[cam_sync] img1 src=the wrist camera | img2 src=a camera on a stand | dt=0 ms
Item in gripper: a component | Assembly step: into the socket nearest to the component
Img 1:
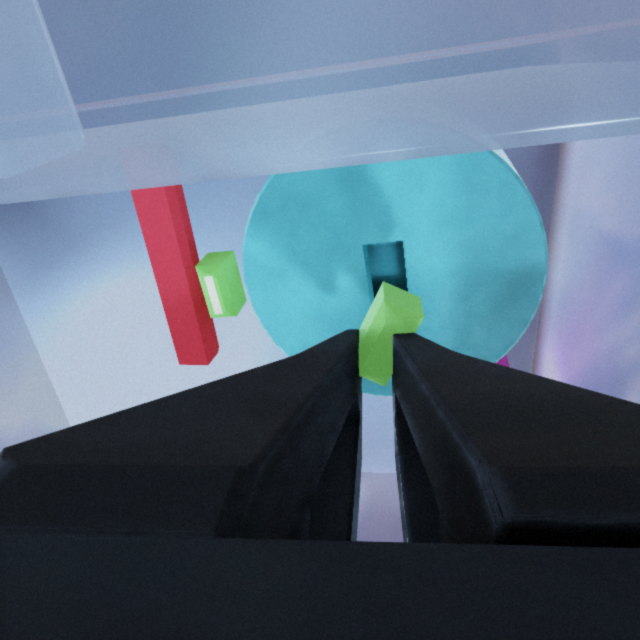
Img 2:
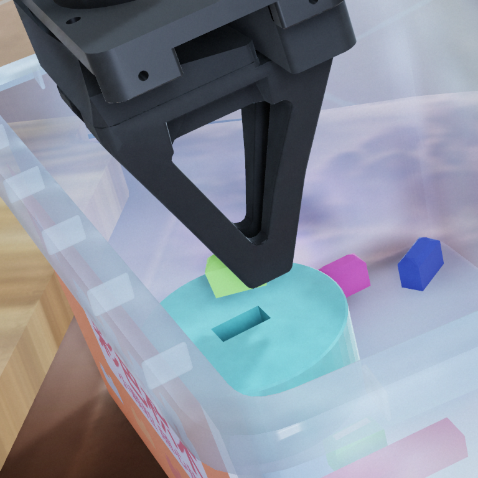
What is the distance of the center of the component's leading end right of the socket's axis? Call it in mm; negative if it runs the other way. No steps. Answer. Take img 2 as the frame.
3.6

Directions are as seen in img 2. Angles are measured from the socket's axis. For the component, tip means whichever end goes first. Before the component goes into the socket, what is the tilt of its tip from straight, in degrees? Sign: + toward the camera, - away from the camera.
+3°

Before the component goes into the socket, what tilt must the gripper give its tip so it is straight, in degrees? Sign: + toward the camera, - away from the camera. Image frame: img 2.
-3°

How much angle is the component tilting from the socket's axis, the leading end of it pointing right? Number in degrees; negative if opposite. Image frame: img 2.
7

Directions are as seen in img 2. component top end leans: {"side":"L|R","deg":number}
{"side":"L","deg":7}

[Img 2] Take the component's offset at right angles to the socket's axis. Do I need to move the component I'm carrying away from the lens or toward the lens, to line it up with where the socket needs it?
I need to move it toward the lens.

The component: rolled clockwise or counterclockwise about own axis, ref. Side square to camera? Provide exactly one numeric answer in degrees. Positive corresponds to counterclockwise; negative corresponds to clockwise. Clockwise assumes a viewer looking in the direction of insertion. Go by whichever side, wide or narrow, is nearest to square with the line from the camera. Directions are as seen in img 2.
-17

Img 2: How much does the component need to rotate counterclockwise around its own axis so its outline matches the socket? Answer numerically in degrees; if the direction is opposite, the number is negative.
32

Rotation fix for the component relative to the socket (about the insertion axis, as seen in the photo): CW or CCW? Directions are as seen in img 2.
CCW
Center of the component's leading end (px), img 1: [383, 323]
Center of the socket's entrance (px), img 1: [386, 278]
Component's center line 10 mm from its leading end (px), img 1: [384, 345]
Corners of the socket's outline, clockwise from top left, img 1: [362, 244], [402, 240], [409, 310], [371, 313]
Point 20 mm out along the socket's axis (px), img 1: [380, 324]
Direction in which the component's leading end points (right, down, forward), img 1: [0.10, -0.40, 0.91]
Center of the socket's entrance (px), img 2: [240, 323]
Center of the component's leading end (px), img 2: [242, 284]
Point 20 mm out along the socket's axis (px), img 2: [226, 271]
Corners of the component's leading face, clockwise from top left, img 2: [218, 283], [268, 270], [266, 285], [216, 298]
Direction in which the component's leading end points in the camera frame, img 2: [0.34, 0.80, 0.49]
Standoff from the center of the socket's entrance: 13.2 mm
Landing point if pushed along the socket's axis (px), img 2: [251, 318]
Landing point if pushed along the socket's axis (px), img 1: [387, 293]

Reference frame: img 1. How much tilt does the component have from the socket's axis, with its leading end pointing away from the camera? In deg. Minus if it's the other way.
7

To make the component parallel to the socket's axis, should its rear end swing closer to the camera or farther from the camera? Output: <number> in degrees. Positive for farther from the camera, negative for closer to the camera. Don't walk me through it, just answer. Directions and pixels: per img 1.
7
